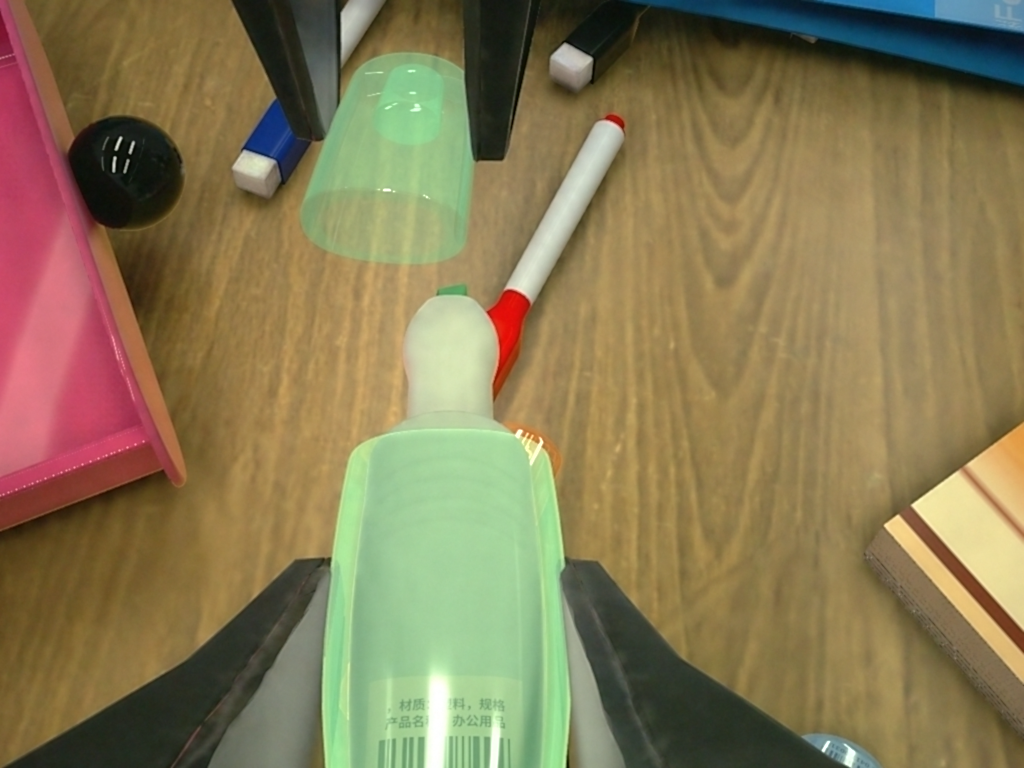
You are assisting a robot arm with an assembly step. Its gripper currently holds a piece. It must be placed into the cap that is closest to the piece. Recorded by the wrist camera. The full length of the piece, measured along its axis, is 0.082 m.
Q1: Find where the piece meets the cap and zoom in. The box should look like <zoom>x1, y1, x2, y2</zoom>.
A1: <zoom>150, 50, 690, 590</zoom>
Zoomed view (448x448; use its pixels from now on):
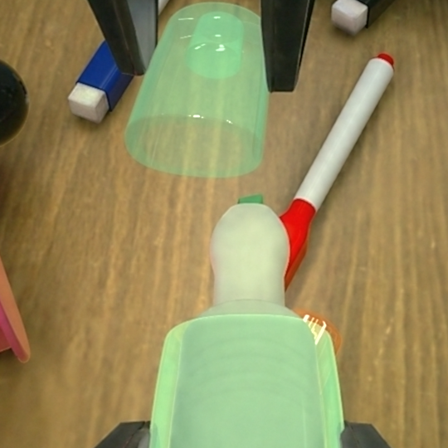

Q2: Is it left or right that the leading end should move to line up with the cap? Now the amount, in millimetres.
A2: 11.5 mm left

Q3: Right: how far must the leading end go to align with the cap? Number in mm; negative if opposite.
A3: -11.5

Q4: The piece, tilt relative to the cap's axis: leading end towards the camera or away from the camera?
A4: away

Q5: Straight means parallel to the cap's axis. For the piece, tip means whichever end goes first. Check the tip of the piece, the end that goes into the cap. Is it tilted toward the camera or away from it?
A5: Away from it

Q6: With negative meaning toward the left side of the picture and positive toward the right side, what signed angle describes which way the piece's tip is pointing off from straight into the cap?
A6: -6°

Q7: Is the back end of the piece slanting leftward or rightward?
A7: It slants rightward.
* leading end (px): (250,195)
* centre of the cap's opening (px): (193,147)
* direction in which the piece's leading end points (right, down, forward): [-0.02, -0.73, 0.69]
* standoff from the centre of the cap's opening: 10.7 mm
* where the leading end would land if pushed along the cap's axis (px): (258,152)
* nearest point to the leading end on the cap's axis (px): (183,189)
